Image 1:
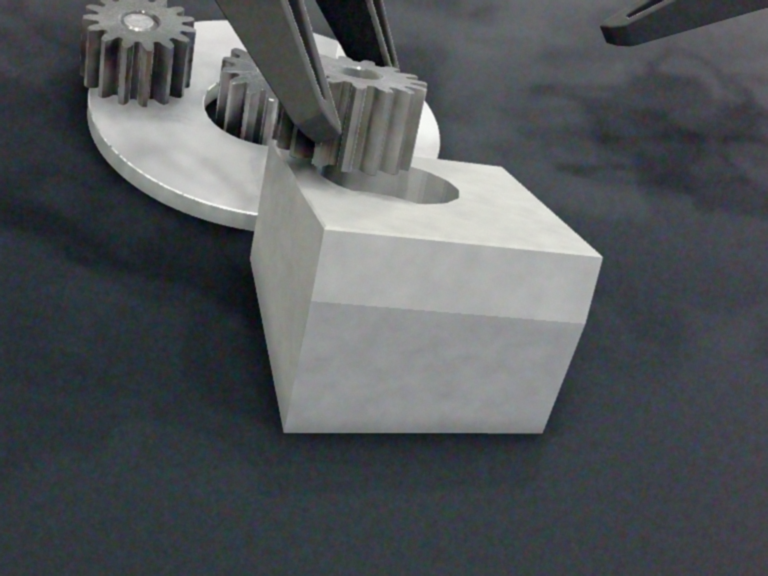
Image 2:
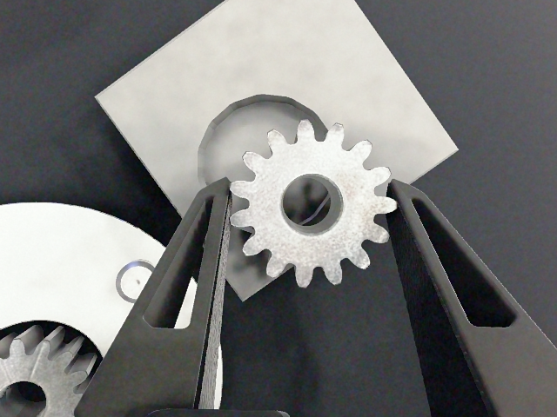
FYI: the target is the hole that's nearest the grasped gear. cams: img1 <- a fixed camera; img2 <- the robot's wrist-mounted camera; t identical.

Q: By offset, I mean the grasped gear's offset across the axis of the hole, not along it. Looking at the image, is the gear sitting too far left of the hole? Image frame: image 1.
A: Yes
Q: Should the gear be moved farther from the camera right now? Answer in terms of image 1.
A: Yes
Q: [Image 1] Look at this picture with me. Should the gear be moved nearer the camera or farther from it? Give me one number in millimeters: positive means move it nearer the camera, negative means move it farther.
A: -8 mm
